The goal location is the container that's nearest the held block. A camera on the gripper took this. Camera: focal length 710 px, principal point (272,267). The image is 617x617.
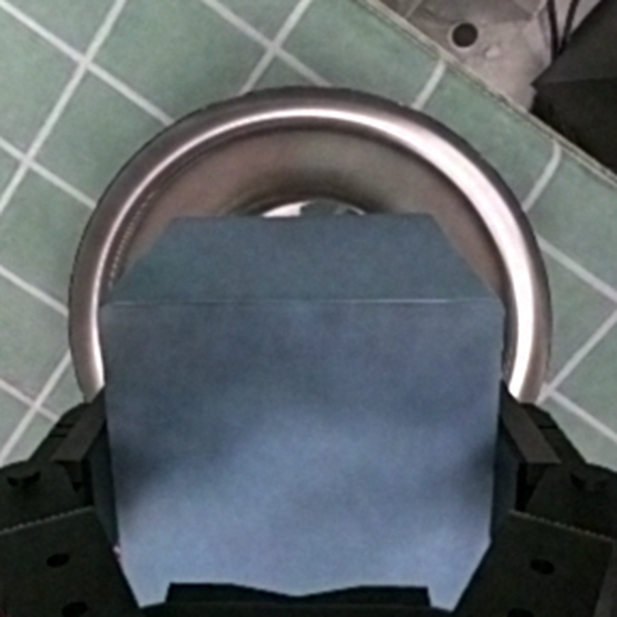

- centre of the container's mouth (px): (305,336)
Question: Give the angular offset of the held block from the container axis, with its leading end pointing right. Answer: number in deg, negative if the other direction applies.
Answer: -0.9
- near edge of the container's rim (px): (315,92)
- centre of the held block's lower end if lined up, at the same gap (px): (305,343)
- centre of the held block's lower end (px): (303,342)
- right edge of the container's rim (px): (546,346)
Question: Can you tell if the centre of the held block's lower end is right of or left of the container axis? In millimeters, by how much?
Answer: 1 mm left
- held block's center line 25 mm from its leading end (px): (303,383)
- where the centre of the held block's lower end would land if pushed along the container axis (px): (303,335)
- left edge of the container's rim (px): (72,325)
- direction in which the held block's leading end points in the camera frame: [0.04, -0.28, 0.96]
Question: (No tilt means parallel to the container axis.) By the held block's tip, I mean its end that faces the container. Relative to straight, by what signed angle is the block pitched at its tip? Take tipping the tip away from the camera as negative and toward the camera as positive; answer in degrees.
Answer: +3.4°
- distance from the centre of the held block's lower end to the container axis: 1 mm
